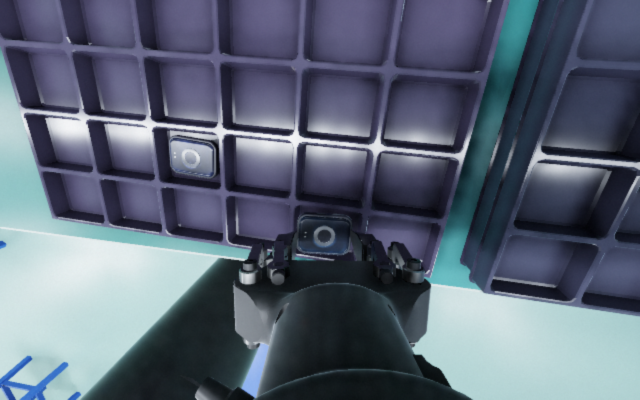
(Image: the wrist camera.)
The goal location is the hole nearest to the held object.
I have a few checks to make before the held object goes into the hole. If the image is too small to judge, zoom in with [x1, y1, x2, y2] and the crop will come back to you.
[270, 130, 420, 280]
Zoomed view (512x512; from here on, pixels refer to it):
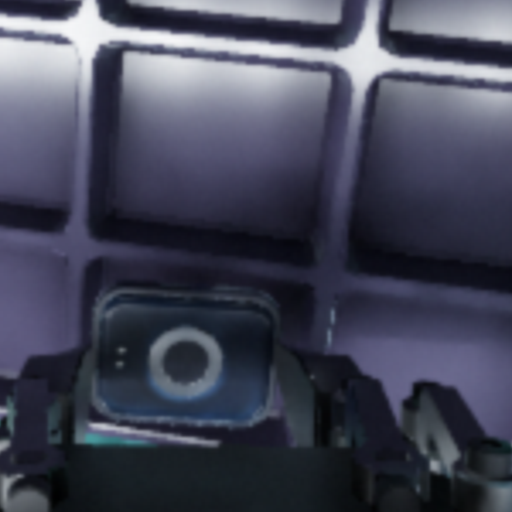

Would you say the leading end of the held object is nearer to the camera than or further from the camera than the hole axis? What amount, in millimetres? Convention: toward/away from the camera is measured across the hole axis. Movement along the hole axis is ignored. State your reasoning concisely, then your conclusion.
Leading end at (184, 348), hole at (190, 357)
Gap along the axis ≈ 9.7 mm
Pushed straight in, it lands at (188, 334)
Its miss has a component of 21.6 px nearer to the camera
Scale that way ≈ 3.06 px/mm
Offset = 21.6 / 3.06 = 7.1 mm
Final answer: nearer, 7.1 mm

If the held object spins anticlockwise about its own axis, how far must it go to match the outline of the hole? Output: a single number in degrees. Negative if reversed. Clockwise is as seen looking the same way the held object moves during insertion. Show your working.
Across its leading end, its midline runs from (92, 343) to (274, 354)
Matched to the hole, that would run from (92, 341) to (274, 356)
So it's rolled about 1° anticlockwise
Final answer: -1

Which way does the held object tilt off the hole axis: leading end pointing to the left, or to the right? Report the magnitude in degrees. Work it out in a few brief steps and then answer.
Leading end at (184, 348)
10 mm back along its center line: (185, 361)
If it were straight, that would be at (179, 365)
The difference has a component of 5.0 px to the right
At about 3.72 px/mm, that's 5.0 / 3.72 = 1.3 mm
Its tail end leans asin(1.3 / 10) = 7° that way, so its leading end points to the left
Final answer: left, 7°

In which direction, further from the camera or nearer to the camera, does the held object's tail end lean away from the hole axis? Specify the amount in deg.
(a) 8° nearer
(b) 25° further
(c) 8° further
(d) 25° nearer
a
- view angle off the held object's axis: 20°
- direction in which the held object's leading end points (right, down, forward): [-0.02, -0.22, 0.98]
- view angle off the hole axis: 28°
